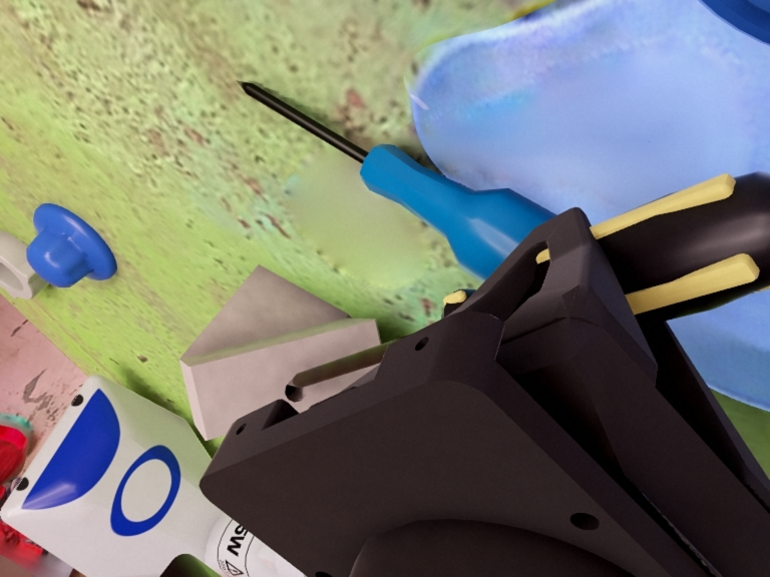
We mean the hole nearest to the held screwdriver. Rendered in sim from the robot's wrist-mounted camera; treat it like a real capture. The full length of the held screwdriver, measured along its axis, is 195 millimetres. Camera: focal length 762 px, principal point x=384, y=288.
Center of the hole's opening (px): x=295, y=390
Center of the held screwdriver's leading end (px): x=287, y=384
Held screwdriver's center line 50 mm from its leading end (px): x=364, y=359
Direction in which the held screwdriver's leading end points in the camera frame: [-0.62, 0.26, 0.74]
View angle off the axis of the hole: 14°
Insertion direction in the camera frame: [-0.33, 0.03, 0.94]
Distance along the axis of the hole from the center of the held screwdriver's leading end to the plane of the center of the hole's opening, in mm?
Hard to tell when looking along the axis: probably 2 to 34 mm. A side view would help.
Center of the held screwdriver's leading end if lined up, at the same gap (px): x=299, y=392
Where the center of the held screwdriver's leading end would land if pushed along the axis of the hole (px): x=284, y=383
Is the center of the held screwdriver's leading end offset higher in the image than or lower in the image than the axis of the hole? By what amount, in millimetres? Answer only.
Higher, 3.2 mm
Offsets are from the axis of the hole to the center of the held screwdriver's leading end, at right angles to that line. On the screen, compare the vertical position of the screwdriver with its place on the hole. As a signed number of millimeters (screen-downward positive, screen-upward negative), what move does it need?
+3.2 mm
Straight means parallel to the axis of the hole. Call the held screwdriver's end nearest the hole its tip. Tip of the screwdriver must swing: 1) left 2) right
2
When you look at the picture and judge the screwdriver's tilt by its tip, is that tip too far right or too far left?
The tip is too far left.
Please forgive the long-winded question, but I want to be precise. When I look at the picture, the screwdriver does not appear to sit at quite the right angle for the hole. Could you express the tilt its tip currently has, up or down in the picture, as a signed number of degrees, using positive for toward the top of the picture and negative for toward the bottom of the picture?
-14°
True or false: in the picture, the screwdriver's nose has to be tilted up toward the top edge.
True
